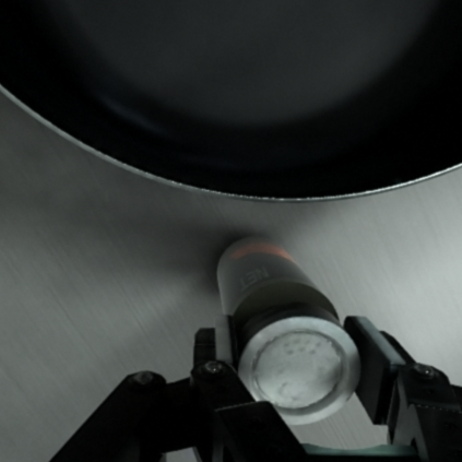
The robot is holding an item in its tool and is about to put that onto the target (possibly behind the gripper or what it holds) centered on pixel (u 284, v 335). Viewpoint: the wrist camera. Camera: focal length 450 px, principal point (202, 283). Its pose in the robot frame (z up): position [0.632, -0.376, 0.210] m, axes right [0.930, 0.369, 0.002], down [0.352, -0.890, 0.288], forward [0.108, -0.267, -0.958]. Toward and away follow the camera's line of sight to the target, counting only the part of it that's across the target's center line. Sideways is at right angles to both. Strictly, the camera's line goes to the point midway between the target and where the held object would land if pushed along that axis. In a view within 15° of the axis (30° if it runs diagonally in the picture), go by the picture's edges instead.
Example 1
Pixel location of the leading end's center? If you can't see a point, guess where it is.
(290, 354)
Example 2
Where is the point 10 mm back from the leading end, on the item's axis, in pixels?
(296, 369)
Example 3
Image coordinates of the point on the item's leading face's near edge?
(269, 306)
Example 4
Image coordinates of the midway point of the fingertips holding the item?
(285, 335)
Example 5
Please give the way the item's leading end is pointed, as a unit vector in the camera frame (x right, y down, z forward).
[-0.01, -0.35, 0.94]
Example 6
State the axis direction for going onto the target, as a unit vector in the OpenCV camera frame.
[0.00, -0.29, 0.96]
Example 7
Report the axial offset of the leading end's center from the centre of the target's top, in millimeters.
5.1 mm
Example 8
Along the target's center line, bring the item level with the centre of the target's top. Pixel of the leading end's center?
(288, 348)
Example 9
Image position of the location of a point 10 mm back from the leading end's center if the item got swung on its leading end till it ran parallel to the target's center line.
(296, 367)
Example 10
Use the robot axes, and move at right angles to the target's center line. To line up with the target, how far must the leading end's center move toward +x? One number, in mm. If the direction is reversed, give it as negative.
-3.4
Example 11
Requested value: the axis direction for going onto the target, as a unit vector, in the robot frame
[0.00, 0.00, -1.00]
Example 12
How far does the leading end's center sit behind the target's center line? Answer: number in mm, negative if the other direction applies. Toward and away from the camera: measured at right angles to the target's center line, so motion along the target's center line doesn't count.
+5.3
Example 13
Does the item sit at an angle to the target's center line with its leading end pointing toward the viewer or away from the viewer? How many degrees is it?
toward, 4 deg
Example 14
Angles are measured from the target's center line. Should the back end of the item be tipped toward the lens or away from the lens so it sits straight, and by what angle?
Toward the lens, 4°
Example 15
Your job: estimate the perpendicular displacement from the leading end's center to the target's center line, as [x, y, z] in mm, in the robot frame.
[-3.4, 4.2, 0.0]
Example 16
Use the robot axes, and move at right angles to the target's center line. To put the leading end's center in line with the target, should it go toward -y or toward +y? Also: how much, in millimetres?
+y, 4.2 mm
